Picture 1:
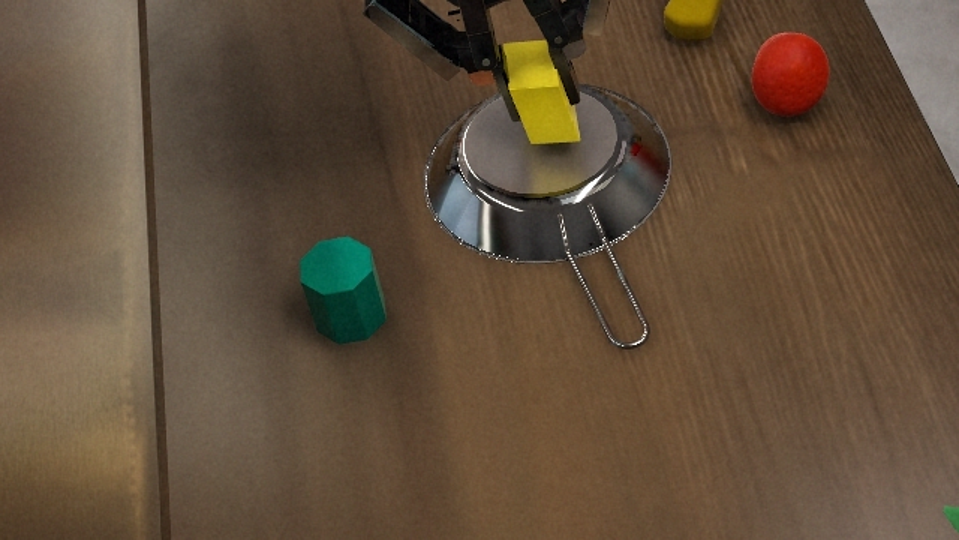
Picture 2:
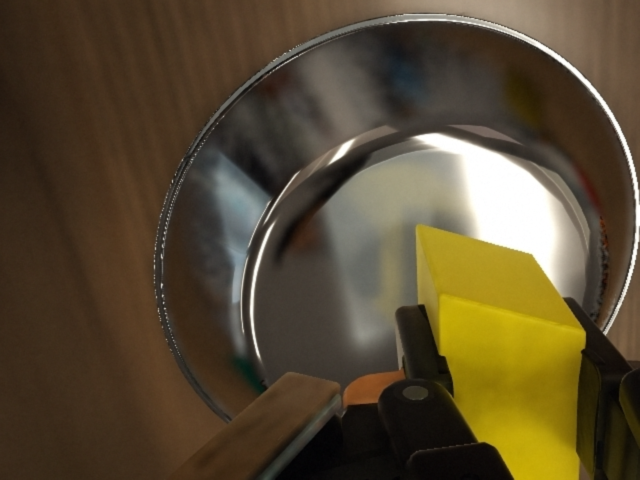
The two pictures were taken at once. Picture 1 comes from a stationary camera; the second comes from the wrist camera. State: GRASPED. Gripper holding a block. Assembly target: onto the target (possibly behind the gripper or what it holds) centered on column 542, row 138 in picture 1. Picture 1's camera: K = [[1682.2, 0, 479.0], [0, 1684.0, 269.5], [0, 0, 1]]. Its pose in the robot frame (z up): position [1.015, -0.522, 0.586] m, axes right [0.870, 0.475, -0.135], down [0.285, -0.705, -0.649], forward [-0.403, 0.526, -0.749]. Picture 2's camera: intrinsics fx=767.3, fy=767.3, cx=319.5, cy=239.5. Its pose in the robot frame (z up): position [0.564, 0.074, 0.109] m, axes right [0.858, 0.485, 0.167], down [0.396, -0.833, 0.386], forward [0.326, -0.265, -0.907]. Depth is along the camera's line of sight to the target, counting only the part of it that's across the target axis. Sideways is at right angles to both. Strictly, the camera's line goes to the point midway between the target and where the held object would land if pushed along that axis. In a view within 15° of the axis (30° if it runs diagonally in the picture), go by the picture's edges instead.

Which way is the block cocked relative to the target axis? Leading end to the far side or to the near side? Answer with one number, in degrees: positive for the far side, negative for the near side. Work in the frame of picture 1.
-4
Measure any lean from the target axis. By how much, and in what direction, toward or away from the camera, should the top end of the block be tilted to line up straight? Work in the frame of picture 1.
4° toward the camera
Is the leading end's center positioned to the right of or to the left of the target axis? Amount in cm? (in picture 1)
Right, 0.70 cm
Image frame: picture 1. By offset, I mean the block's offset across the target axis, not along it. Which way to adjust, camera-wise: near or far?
Near.
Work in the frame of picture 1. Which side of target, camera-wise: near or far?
Far.
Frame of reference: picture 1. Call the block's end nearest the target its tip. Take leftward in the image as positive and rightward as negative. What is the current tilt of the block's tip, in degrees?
-10°
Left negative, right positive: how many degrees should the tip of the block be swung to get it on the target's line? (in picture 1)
-10°
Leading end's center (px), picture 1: (552, 119)
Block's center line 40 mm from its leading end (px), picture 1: (530, 64)
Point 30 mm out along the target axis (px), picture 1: (535, 98)
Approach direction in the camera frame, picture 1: [0.13, 0.65, 0.75]
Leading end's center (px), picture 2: (474, 315)
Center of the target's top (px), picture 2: (433, 308)
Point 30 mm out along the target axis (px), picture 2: (475, 374)
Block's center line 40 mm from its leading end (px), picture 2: (511, 407)
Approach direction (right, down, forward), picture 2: [-0.17, -0.39, 0.91]
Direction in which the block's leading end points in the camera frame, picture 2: [0.02, -0.34, 0.94]
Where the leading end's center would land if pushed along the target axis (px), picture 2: (460, 296)
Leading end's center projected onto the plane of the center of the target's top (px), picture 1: (554, 133)
